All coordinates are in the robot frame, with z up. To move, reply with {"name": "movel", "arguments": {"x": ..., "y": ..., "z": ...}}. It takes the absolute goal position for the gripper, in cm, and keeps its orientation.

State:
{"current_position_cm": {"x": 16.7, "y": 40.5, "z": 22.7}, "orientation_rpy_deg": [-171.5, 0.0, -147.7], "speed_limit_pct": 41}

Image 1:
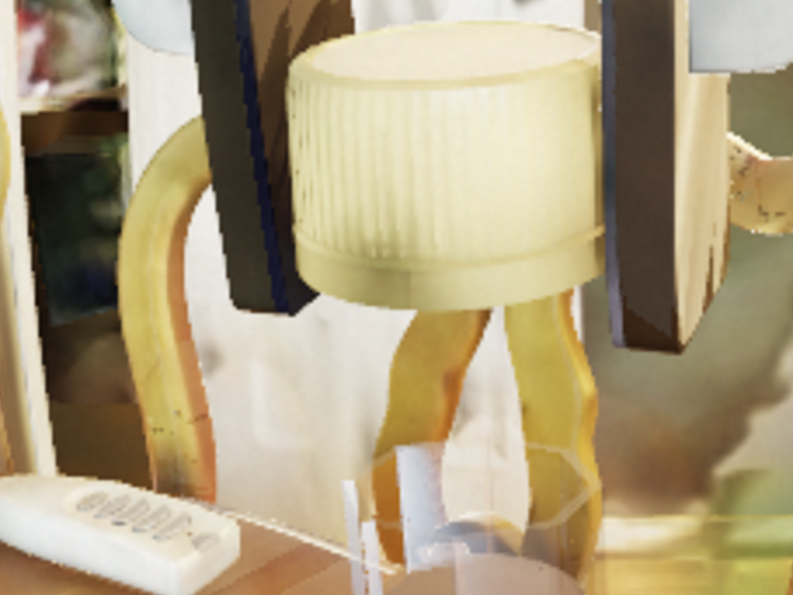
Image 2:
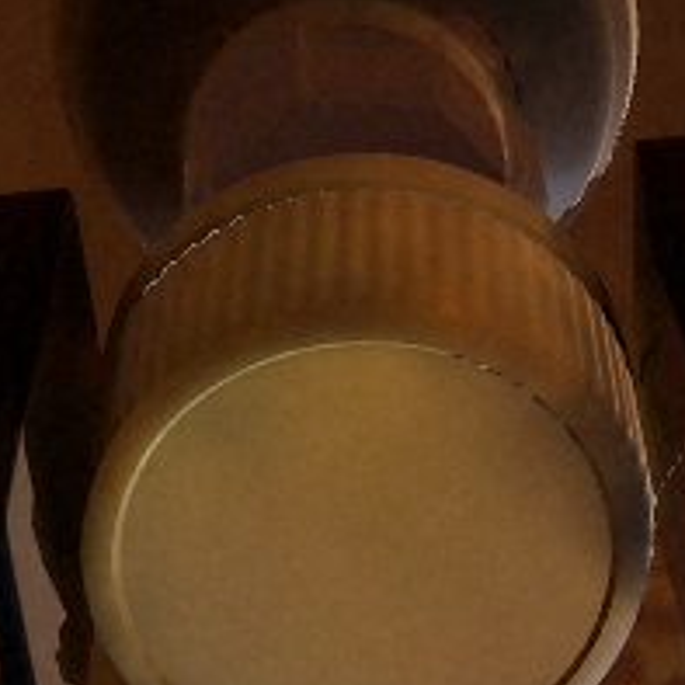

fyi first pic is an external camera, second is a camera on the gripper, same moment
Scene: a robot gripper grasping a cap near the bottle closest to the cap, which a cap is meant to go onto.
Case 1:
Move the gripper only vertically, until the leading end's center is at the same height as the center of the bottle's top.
{"name": "movel", "arguments": {"x": 16.7, "y": 40.5, "z": 20.2}}

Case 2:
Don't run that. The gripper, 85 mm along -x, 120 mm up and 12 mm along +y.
{"name": "movel", "arguments": {"x": 8.2, "y": 41.7, "z": 34.7}}
